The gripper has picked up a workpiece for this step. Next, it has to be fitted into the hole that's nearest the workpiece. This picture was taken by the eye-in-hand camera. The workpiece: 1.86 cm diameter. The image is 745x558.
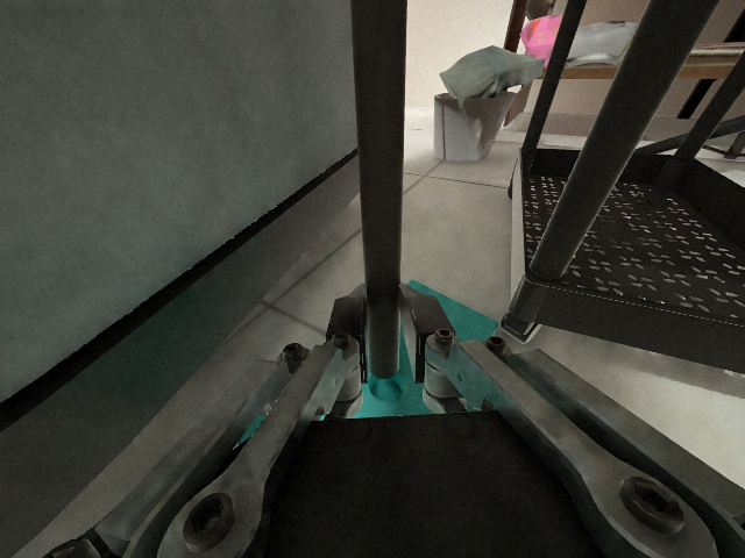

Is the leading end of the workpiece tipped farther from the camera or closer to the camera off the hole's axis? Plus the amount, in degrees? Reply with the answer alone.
13° closer

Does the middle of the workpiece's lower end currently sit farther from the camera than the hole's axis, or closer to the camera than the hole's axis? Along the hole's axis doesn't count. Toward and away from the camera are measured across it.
Farther

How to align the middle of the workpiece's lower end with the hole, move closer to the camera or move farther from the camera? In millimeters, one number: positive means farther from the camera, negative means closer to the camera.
-4
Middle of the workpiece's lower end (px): (383, 367)
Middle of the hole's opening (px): (385, 383)
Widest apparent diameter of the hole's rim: 35 px
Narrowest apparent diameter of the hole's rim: 33 px
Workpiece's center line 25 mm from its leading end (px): (383, 336)
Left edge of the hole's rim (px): (368, 383)
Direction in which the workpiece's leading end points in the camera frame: [0.03, 0.89, 0.46]
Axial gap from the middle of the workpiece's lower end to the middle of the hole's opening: 12 mm
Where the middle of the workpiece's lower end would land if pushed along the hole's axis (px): (384, 377)
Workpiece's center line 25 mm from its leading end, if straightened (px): (383, 343)
